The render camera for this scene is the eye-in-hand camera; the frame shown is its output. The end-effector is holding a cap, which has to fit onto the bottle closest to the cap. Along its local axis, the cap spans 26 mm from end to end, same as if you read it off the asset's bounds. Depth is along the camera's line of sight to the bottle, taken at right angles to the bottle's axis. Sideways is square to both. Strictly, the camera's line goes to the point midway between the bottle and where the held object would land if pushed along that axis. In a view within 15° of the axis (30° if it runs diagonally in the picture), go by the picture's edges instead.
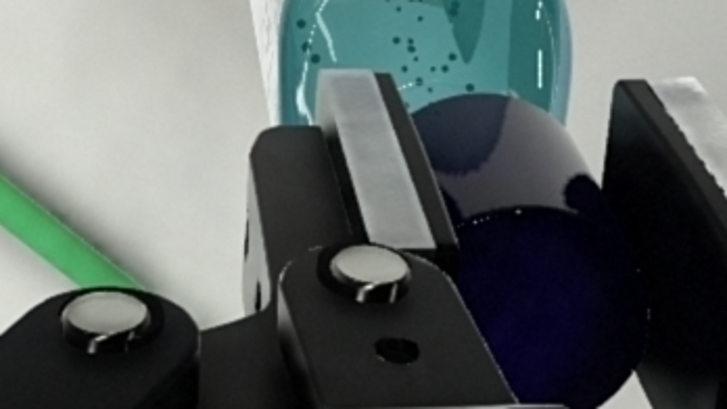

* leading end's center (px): [472, 195]
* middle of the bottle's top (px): [437, 151]
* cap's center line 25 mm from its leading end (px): [516, 320]
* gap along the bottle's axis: 9.4 mm
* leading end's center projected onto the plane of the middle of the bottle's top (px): [456, 146]
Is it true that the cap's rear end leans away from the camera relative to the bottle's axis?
no
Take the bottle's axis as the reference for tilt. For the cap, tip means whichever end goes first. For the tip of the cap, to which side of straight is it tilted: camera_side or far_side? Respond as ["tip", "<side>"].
["tip", "far_side"]
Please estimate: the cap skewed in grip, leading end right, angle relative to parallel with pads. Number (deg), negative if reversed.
2
